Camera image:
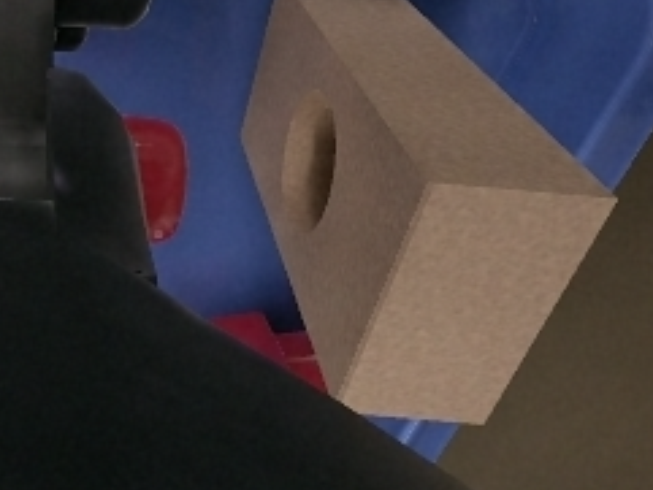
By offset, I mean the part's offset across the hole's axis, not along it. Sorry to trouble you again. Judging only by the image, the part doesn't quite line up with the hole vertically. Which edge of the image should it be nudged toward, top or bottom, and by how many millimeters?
Top, 6.7 mm
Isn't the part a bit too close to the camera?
Yes
